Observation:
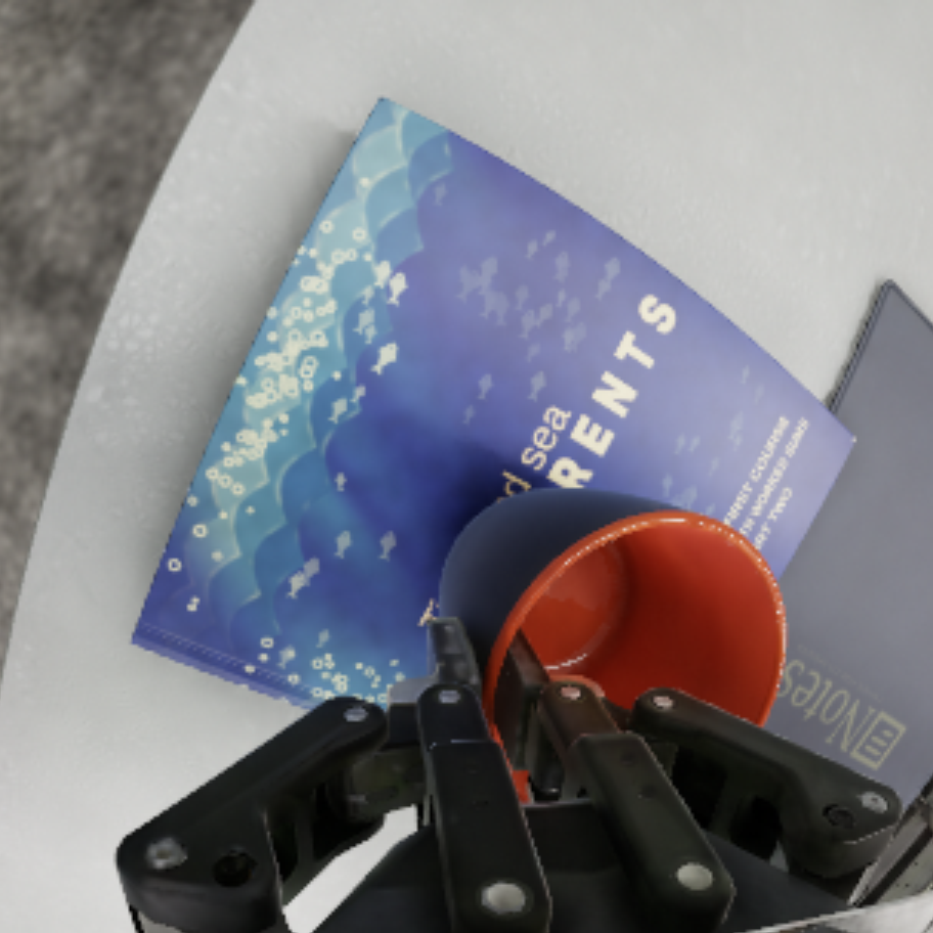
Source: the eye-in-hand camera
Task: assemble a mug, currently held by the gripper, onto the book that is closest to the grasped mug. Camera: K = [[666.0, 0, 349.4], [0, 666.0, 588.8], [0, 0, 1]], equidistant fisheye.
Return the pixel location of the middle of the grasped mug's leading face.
(535, 588)
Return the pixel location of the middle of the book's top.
(543, 526)
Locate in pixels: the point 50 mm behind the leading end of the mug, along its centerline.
(593, 639)
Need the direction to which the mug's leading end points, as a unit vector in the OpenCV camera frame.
[-0.09, -0.30, 0.95]
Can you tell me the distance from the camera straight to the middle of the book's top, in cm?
24.4 cm
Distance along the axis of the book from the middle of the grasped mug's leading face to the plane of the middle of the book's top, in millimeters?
9.9 mm
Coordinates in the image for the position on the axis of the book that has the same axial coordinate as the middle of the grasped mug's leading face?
(552, 535)
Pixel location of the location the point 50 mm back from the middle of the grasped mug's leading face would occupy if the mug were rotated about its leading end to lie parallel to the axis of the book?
(588, 658)
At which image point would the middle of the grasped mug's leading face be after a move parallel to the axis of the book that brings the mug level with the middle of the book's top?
(526, 577)
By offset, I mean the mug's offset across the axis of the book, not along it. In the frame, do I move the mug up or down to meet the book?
up
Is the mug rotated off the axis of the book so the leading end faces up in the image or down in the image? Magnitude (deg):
down, 7.0 degrees
